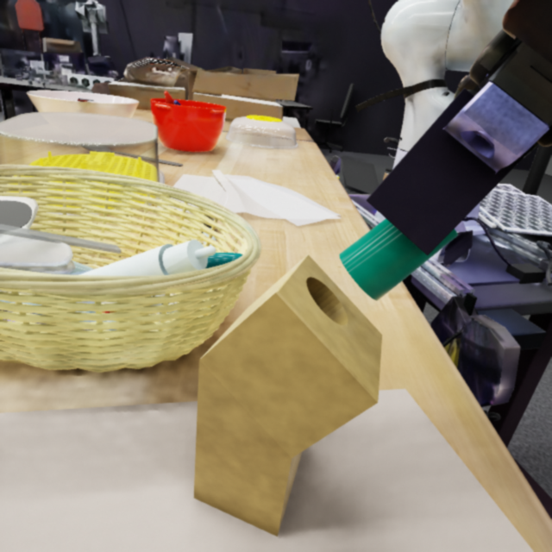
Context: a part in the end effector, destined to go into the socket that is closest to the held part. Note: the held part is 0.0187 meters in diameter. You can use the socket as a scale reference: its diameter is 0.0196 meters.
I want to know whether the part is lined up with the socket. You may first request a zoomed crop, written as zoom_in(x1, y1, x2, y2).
zoom_in(290, 200, 440, 350)
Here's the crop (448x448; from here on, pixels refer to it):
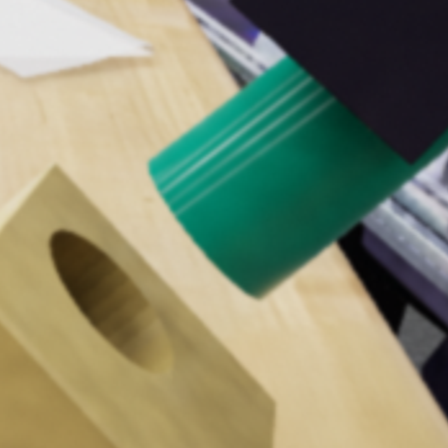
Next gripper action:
Swing the part's tail end 4° closer to the camera, pivoting on its leading end. Then push it straight in.
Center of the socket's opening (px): (112, 300)
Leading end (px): (205, 229)
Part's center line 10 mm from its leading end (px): (281, 169)
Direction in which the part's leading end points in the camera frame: [-0.72, 0.62, 0.32]
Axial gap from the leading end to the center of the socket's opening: 13.0 mm
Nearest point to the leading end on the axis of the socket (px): (203, 226)
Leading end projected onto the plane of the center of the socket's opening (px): (114, 303)
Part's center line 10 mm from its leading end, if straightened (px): (279, 169)
